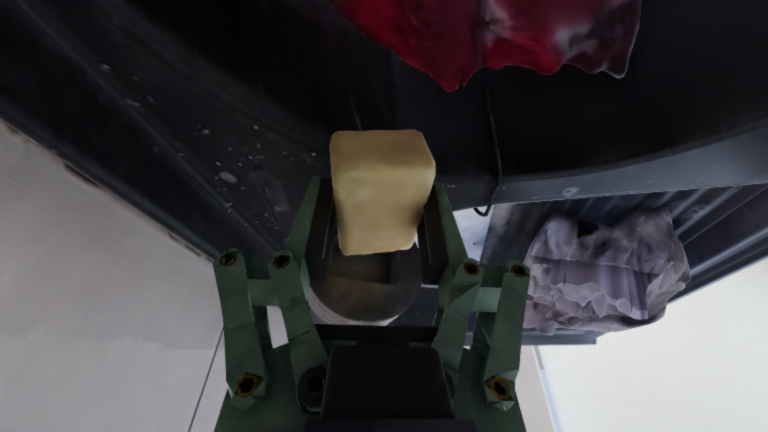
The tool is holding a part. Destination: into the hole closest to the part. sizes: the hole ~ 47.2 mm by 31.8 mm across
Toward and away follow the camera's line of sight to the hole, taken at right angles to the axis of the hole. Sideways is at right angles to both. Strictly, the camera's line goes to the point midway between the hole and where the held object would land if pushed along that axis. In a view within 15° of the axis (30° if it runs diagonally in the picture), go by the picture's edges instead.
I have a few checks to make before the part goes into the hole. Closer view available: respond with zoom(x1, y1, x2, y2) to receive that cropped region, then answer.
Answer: zoom(270, 110, 490, 330)
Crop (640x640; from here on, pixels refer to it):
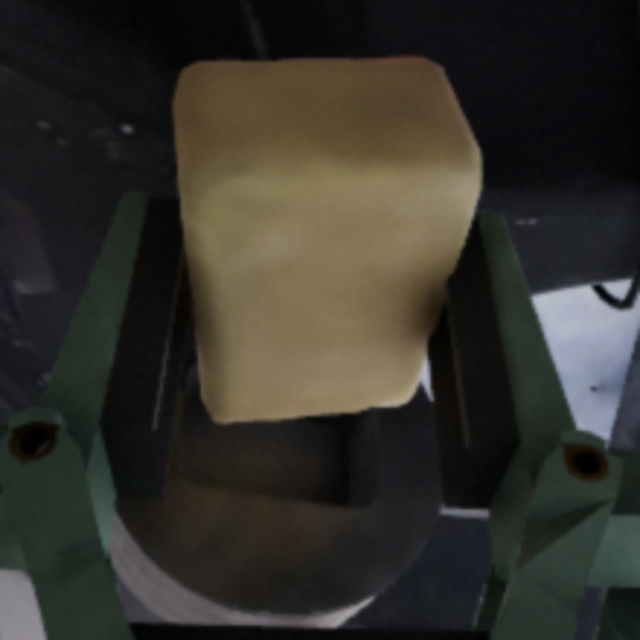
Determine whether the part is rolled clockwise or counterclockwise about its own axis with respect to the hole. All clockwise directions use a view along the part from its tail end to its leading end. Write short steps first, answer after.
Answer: Across its leading end, its midline runs from [207, 375] to [395, 357]
Matched to the hole, that would run from [207, 360] to [397, 371]
So it's rolled about 11° counterclockwise
Answer: Counterclockwise
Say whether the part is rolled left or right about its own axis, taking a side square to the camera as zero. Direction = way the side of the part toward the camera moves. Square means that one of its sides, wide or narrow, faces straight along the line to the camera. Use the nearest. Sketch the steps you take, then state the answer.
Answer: Across its leading end, its midline runs from [207, 375] to [395, 357]
Square to the camera, that would run from [208, 355] to [398, 376]
So it's rolled about 14° right
Answer: Right
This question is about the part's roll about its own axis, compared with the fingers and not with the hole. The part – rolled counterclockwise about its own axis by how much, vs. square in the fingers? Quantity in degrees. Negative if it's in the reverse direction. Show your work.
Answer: Across its leading end, its midline runs from [207, 375] to [395, 357]
Square in the fingers, that would run from [207, 361] to [397, 370]
So it's rolled about 10° counterclockwise
Answer: 10
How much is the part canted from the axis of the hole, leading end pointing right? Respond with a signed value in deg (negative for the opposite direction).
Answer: 12
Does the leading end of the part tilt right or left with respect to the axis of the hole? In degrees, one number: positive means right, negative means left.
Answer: 12
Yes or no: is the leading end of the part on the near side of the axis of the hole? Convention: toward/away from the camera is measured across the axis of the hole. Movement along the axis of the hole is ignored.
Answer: No
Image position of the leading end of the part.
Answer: [303, 366]
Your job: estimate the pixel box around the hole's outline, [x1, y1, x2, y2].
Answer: [171, 357, 379, 511]
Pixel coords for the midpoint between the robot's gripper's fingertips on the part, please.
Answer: [312, 239]
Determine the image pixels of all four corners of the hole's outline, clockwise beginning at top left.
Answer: [190, 357], [377, 389], [379, 511], [171, 483]
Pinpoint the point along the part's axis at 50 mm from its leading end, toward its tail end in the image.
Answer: [320, 207]
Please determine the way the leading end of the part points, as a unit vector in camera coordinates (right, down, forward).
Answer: [-0.09, 0.61, 0.79]
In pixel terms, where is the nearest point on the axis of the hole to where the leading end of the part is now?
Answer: [299, 402]
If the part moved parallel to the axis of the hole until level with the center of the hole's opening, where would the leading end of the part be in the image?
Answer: [286, 397]
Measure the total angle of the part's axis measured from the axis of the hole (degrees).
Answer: 12 degrees
